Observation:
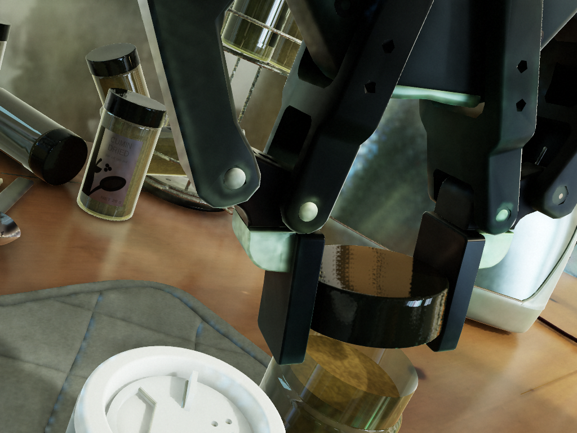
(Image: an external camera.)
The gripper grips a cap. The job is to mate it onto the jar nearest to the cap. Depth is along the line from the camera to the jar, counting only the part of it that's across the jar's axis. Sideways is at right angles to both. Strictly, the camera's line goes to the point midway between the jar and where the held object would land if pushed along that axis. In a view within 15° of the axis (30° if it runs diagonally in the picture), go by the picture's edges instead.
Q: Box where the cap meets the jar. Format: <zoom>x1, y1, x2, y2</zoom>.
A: <zoom>190, 163, 460, 433</zoom>
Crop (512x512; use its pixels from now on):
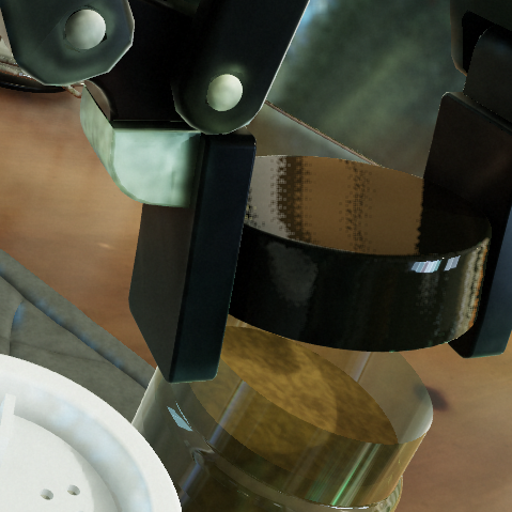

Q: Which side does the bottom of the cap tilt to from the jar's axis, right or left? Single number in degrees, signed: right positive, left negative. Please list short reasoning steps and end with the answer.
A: Bottom at (330, 282)
10 mm back along its center line: (339, 221)
If it were straight, that would be at (358, 227)
The difference has a component of 19.6 px left
At about 6.75 px/mm, that's 19.6 / 6.75 = 2.9 mm
Its rear end leans asin(2.9 / 10) = 17° that way, so its bottom points right
So: +17

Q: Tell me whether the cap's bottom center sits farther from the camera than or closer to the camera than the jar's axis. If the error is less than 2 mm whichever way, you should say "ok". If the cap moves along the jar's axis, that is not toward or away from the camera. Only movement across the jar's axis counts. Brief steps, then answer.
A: Bottom at (330, 282), jar at (291, 398)
Gap along the axis ≈ 20.6 mm
Pushed straight on, it lands at (276, 389)
Its miss has a component of 0.7 px farther from the camera
Scale that way ≈ 3.11 px/mm
Offset = 0.7 / 3.11 = 0.2 mm
So: ok

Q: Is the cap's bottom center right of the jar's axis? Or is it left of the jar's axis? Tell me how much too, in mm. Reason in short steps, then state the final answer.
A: Bottom at (330, 282), jar at (291, 398)
Gap along the axis ≈ 20.6 mm
Pushed straight on, it lands at (276, 389)
Its miss has a component of 18.1 px left
Scale that way ≈ 6.43 px/mm
Offset = 18.1 / 6.43 = 2.8 mm
So: 2.8 mm left
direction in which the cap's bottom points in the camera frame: [-0.10, 0.97, 0.24]
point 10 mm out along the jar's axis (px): (318, 347)
